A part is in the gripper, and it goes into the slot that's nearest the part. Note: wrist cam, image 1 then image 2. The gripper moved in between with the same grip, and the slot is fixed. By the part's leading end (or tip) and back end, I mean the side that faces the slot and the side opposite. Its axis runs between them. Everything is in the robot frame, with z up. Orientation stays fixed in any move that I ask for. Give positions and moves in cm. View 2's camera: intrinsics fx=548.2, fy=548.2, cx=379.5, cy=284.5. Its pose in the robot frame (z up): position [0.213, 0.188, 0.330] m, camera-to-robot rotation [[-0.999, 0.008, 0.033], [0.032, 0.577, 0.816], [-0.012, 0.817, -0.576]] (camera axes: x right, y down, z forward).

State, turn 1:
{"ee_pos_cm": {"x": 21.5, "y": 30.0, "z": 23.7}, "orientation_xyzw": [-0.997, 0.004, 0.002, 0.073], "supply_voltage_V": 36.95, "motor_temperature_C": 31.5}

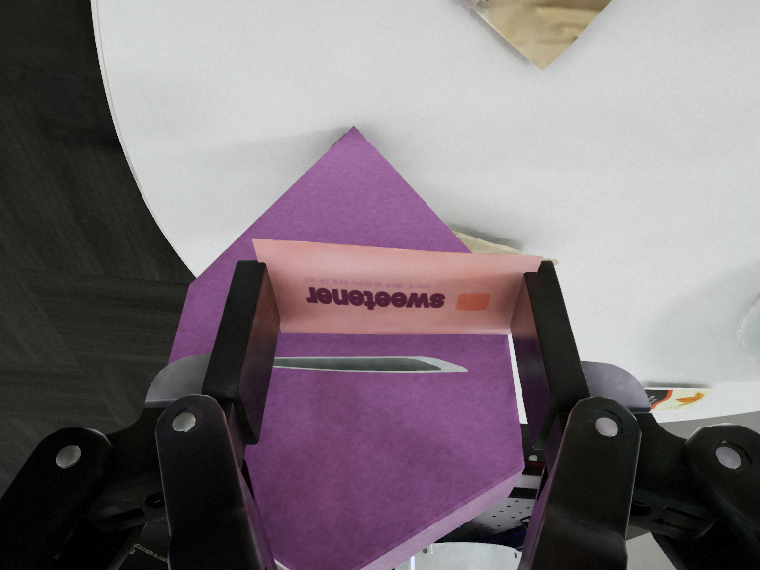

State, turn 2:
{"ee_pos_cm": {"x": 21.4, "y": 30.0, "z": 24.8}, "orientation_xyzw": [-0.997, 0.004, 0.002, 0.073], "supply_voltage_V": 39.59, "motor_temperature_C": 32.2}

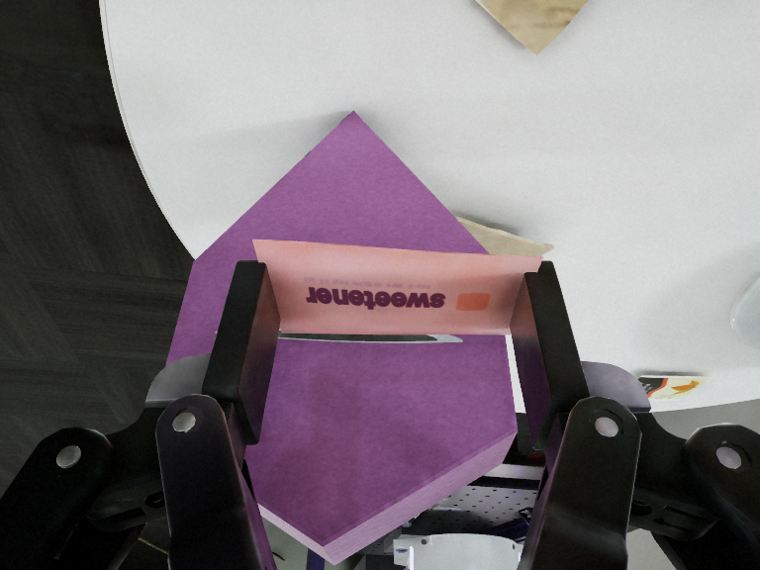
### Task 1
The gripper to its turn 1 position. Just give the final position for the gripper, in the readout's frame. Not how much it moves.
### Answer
{"x": 21.5, "y": 30.0, "z": 23.7}

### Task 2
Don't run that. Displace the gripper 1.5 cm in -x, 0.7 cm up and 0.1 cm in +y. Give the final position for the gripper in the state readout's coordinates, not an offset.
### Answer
{"x": 19.9, "y": 30.1, "z": 25.5}
